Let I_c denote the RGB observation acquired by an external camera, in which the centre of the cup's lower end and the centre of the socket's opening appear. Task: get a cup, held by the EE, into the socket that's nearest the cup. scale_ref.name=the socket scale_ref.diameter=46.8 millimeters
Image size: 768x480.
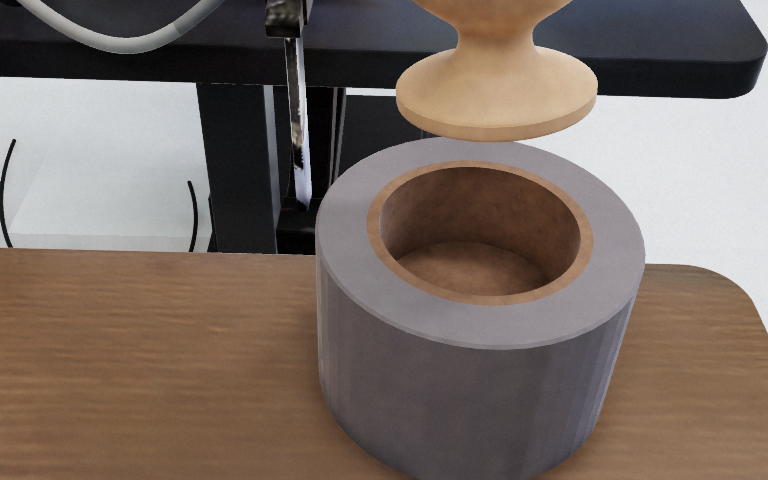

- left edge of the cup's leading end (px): (397, 98)
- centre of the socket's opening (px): (479, 225)
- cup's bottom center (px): (495, 98)
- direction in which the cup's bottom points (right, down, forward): [0.07, 0.83, 0.55]
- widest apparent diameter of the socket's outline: 202 px
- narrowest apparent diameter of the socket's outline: 127 px

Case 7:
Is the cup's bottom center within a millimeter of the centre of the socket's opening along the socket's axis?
no
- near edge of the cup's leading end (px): (487, 144)
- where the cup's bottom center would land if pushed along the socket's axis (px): (478, 226)

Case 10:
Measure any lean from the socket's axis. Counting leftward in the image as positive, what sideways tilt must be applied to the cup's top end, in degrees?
-7.0°

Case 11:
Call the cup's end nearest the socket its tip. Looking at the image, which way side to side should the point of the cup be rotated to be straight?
Left

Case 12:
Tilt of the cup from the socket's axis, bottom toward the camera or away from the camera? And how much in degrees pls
toward, 6.1°

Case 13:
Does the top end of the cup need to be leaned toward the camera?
Yes
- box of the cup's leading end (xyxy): [397, 60, 596, 144]
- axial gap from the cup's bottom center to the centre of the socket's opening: 34 mm
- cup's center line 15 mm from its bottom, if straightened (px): (503, 32)
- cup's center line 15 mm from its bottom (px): (495, 28)
